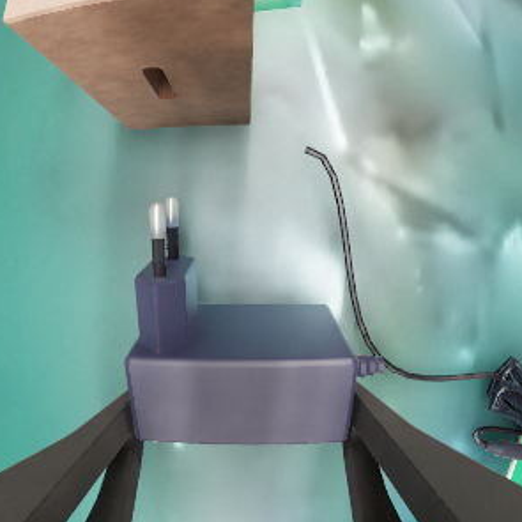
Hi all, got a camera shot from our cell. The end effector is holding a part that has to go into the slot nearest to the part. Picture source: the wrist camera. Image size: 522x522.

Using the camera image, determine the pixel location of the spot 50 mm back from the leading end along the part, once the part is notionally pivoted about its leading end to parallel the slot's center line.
(169,376)
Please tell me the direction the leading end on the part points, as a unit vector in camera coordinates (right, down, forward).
[0.00, -0.97, -0.26]
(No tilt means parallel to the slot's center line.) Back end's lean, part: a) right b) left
a
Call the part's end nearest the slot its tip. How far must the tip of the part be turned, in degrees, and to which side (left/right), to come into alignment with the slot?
2 degrees, right
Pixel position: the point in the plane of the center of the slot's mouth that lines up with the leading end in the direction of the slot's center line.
(166,90)
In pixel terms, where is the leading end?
(164,199)
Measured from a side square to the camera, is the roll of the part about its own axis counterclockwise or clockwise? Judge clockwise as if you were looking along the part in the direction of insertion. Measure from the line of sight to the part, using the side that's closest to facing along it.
counterclockwise
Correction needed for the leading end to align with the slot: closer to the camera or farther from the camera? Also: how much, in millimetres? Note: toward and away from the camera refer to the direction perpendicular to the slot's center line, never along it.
closer, 5 mm
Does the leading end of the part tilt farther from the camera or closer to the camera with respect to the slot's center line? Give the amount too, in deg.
closer, 10 degrees
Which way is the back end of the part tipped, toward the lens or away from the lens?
Away from the lens
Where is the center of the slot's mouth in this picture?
(160,84)
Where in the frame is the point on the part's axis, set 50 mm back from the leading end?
(174,364)
